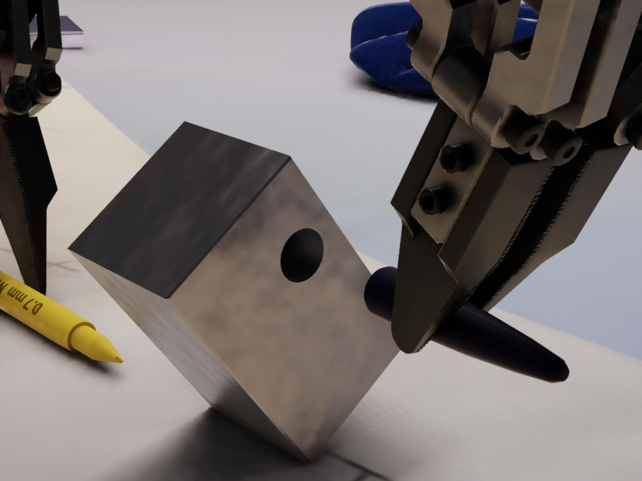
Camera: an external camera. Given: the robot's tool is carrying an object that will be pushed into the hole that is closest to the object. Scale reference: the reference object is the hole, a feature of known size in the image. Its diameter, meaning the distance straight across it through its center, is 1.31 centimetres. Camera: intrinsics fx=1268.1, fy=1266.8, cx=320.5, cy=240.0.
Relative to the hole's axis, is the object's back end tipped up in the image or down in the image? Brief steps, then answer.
Leading end at (381, 289)
50 mm back along its center line: (556, 371)
If it were straight, that would be at (562, 364)
The difference has a component of 8.7 px down in the image
At about 5.28 px/mm, that's 8.7 / 5.28 = 1.6 mm
Its back end leans asin(1.6 / 50) = 2° that way, so its leading end points up in the image
=> down

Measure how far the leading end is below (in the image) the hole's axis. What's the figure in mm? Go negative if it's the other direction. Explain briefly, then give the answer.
Leading end at (381, 289), hole at (302, 255)
Gap along the axis ≈ 27.1 mm
Pushed straight in, it lands at (301, 256)
Its miss has a component of 0.9 px down in the image
Scale that way ≈ 4.29 px/mm
Offset = 0.9 / 4.29 = 0.2 mm
=> 0.2

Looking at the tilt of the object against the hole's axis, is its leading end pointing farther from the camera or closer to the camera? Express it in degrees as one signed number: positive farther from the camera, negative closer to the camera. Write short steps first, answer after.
If it were straight, the object would be seen about 48° from end-on
It's seen about 47° from end-on
Its back end leans 48 - 47 = 1° closer to the camera, so its leading end points farther from the camera
=> 1
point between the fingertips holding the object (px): (416, 347)
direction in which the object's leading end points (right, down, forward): [-0.63, -0.28, 0.73]
